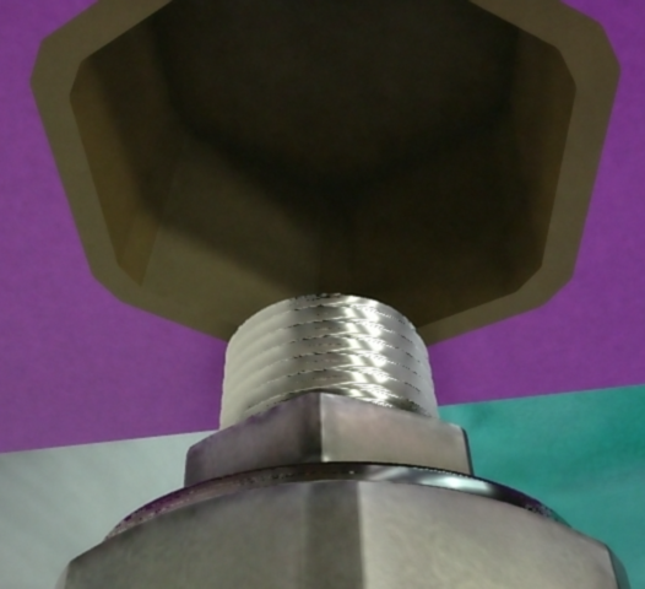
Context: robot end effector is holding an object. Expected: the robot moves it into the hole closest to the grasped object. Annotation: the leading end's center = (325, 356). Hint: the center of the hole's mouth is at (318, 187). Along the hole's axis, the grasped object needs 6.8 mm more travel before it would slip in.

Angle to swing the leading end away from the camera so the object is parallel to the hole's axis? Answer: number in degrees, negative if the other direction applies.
2
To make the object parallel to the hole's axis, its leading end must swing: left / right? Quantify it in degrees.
5° right
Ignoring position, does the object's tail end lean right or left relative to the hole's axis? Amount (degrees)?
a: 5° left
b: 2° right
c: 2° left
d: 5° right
d
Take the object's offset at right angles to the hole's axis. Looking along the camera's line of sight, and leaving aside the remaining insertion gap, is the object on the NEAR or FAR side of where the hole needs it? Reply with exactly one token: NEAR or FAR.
FAR
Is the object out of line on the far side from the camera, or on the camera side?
On the far side from the camera, 15.8 mm.
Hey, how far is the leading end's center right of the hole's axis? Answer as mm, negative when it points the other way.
1.9
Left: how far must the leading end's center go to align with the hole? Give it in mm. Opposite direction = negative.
1.9
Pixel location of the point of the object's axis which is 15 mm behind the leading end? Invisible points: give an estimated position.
(331, 492)
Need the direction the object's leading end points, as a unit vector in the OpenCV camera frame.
[0.00, -0.74, 0.67]
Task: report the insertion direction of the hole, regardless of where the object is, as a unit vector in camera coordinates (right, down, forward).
[0.09, -0.71, 0.70]
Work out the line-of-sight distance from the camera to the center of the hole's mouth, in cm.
7.7 cm
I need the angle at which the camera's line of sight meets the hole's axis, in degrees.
38
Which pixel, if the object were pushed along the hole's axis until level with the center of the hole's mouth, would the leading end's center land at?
(328, 307)
